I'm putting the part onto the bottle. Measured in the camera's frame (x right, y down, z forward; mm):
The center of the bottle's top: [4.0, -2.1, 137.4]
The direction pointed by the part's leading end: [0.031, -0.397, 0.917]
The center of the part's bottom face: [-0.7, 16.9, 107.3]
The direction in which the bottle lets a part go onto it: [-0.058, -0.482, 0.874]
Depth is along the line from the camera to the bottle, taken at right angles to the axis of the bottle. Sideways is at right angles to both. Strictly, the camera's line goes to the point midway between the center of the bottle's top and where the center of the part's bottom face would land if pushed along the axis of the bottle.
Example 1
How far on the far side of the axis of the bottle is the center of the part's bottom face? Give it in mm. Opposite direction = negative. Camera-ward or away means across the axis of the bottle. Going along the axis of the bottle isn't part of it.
1.4
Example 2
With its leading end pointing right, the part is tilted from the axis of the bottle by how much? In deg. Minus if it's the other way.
4
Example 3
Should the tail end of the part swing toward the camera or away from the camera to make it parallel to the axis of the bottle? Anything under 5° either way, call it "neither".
Away
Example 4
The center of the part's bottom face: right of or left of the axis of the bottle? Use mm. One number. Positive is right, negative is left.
-7.0
